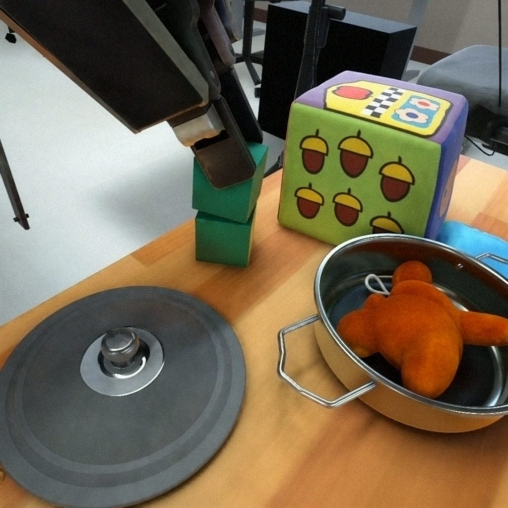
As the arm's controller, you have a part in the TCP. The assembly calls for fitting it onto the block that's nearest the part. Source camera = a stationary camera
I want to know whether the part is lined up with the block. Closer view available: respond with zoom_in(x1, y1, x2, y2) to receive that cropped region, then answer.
zoom_in(160, 150, 270, 260)
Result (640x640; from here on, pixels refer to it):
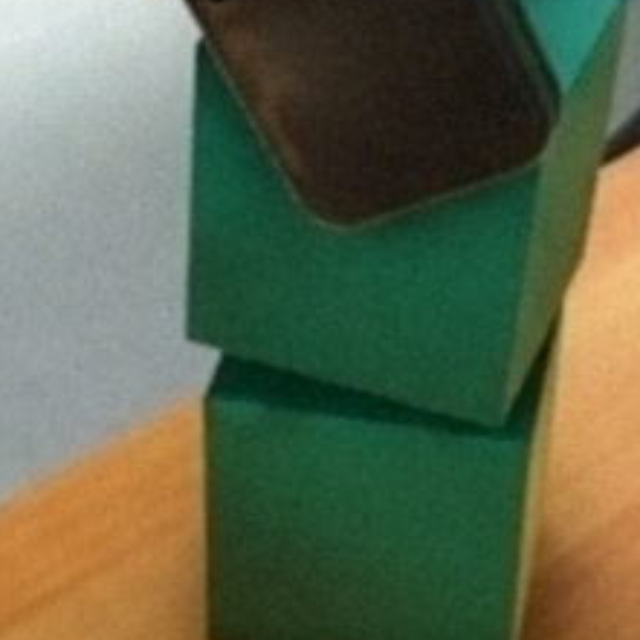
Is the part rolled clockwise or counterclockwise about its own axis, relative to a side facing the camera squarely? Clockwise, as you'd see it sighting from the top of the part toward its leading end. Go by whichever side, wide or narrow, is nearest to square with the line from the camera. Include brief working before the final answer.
Across its leading end, its midline runs from (243, 256) to (544, 340)
Square to the camera, that would run from (233, 277) to (550, 317)
So it's rolled about 15° clockwise
=> Clockwise
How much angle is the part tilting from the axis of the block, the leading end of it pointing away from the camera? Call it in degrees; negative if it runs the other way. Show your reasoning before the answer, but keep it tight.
Leading end at (392, 297)
10 mm back along its center line: (403, 205)
If it were straight, that would be at (397, 202)
The difference has a component of 1.8 px closer to the camera
At about 5.88 px/mm, that's 1.8 / 5.88 = 0.3 mm
Its top leans asin(0.3 / 10) = 2° that way, so its leading end points farther from the camera
=> 2
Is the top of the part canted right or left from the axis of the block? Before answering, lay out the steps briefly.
Leading end at (392, 297)
10 mm back along its center line: (403, 205)
If it were straight, that would be at (397, 202)
The difference has a component of 6.3 px right
At about 11.36 px/mm, that's 6.3 / 11.36 = 0.6 mm
Its top leans asin(0.6 / 10) = 3° that way, so its leading end points left
=> Right
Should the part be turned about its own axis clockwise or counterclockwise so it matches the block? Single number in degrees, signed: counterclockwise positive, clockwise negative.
8
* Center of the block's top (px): (394, 330)
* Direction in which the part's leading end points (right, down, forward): [-0.14, 0.73, 0.67]
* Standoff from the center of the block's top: 3.2 mm
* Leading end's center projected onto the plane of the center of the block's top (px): (391, 327)
